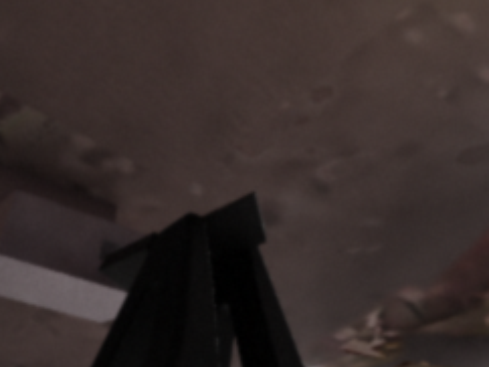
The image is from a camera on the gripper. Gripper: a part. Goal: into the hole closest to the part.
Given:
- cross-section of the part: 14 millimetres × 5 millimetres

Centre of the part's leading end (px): [121, 277]
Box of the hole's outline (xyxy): [98, 239, 149, 273]
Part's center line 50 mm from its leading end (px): [220, 236]
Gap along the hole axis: 6.4 mm
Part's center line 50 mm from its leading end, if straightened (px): [222, 238]
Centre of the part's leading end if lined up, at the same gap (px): [134, 252]
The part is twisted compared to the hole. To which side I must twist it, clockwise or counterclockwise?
Counterclockwise
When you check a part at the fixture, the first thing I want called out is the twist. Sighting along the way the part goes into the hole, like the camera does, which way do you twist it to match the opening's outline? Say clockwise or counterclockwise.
counterclockwise
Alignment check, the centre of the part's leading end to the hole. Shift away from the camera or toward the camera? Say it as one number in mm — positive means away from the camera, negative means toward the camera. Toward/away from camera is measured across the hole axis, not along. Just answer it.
+6.5
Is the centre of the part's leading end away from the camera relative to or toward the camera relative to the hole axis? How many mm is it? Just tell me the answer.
Toward, 6.5 mm
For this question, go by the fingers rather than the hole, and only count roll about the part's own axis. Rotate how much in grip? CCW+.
+15°
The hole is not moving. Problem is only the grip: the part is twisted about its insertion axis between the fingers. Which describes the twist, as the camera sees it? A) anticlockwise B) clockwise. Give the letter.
B
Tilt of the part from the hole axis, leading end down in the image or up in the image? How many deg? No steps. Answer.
Down, 1°
